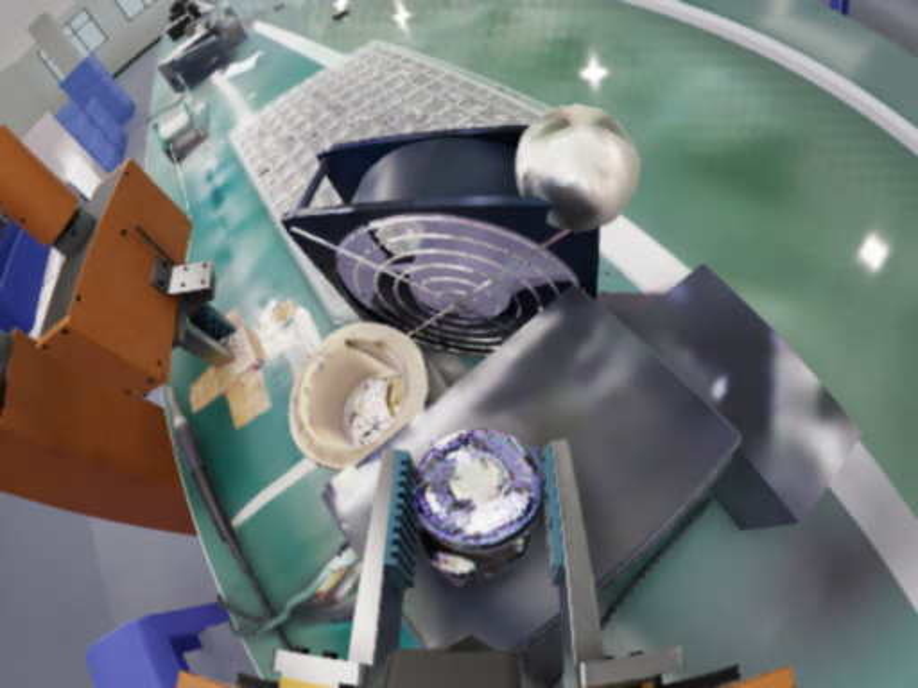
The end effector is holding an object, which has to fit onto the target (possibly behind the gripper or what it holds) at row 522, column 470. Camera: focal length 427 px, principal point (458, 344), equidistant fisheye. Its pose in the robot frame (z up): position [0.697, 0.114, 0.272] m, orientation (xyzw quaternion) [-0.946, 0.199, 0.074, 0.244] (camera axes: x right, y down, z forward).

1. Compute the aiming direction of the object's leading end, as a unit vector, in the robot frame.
[-0.20, -0.19, -0.96]

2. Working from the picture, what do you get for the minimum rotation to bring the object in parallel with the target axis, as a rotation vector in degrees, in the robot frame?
[11, -11, 0]

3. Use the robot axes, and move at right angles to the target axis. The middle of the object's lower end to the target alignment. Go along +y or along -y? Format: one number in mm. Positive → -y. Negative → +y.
+8.1

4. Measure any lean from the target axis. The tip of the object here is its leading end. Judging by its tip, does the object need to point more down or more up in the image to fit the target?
up

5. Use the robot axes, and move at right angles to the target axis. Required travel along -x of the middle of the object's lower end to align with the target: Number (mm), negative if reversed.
+8.0

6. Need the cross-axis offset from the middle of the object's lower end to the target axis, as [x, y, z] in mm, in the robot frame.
[-8.0, -8.1, 0.0]

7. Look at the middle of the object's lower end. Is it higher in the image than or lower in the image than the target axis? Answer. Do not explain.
Higher

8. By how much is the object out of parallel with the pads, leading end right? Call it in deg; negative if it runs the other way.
0

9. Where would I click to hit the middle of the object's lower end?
(478, 492)

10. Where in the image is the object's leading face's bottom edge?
(478, 554)

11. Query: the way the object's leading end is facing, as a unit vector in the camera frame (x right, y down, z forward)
[0.12, 0.65, 0.75]

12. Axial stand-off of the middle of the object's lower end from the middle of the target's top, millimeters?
Unclear from nearly end-on: about 0 to 16 mm. A look from the side would help.

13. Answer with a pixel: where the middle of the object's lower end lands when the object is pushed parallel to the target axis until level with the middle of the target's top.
(482, 495)
